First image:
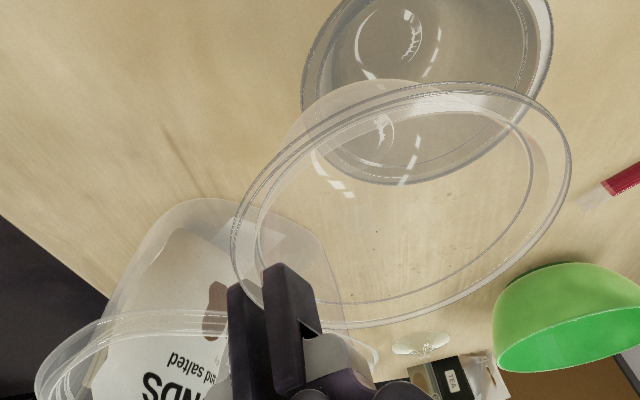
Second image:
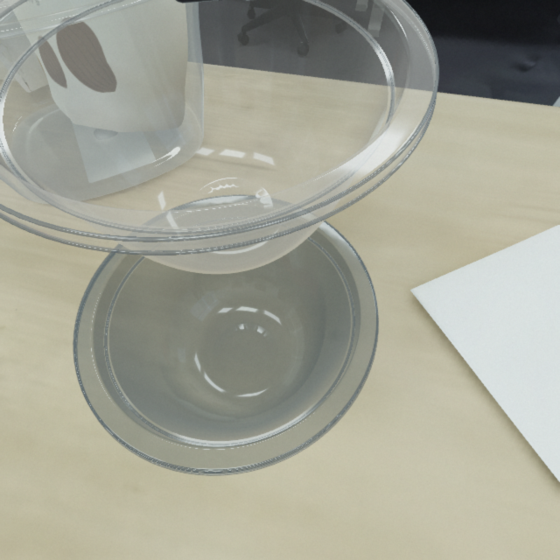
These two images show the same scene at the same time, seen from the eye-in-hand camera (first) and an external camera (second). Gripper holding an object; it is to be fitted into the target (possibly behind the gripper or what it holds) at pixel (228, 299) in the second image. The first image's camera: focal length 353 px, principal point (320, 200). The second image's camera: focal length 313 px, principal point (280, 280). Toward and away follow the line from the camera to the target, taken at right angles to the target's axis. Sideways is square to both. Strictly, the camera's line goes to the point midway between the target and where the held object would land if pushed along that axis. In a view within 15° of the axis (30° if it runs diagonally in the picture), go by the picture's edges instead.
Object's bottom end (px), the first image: (355, 141)
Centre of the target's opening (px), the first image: (424, 97)
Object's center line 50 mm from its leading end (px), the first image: (399, 236)
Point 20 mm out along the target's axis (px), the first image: (442, 126)
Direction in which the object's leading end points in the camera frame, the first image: [-0.19, -0.68, 0.71]
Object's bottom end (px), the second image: (230, 210)
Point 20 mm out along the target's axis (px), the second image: (218, 264)
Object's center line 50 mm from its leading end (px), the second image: (198, 59)
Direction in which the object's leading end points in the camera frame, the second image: [0.00, 0.44, 0.90]
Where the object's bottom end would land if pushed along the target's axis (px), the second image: (233, 227)
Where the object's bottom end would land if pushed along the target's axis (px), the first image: (351, 129)

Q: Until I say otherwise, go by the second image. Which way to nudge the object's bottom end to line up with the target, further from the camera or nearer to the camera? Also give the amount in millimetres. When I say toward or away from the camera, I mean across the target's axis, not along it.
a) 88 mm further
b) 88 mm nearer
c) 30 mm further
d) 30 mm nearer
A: d

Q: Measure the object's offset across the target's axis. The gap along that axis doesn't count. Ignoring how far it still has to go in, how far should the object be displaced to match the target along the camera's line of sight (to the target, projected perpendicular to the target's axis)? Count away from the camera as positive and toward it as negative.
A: -30 mm

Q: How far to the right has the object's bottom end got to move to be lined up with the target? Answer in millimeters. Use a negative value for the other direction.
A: -8

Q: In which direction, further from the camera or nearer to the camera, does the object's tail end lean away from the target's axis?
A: Nearer
